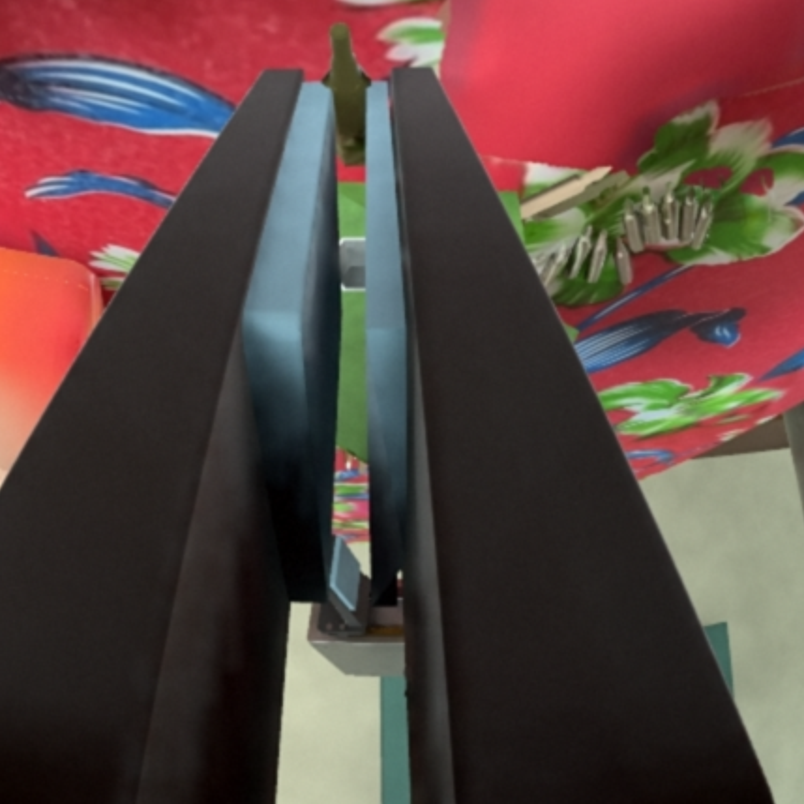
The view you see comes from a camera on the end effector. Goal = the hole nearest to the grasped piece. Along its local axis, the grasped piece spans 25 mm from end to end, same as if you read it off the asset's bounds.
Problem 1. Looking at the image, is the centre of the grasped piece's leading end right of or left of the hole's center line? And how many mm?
right, 1.7 mm
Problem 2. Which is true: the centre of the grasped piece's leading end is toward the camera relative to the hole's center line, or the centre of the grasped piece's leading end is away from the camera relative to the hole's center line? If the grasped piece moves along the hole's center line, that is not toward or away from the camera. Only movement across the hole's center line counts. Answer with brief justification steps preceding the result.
Leading end at (355, 153), hole at (361, 264)
Gap along the axis ≈ 33.5 mm
Pushed straight in, it lands at (368, 242)
Its miss has a component of 19.8 px away from the camera
Scale that way ≈ 5.99 px/mm
Offset = 19.8 / 5.99 = 3.3 mm
So: away
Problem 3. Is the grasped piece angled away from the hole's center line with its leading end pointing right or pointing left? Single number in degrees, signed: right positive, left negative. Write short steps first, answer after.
Leading end at (355, 153)
20 mm back along its center line: (343, 60)
If it were straight, that would be at (342, 59)
The difference has a component of 0.6 px right
At about 11.02 px/mm, that's 0.6 / 11.02 = 0.1 mm
Its rear end leans asin(0.1 / 20) = 0° that way
So: 0
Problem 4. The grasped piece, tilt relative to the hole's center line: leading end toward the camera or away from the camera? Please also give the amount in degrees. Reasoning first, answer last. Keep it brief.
If it were straight, the grasped piece would be seen about 26° from end-on
It's seen about 25° from end-on
Its rear end leans 26 - 25 = 1° toward the camera, so its leading end points away from the camera
So: away, 1°
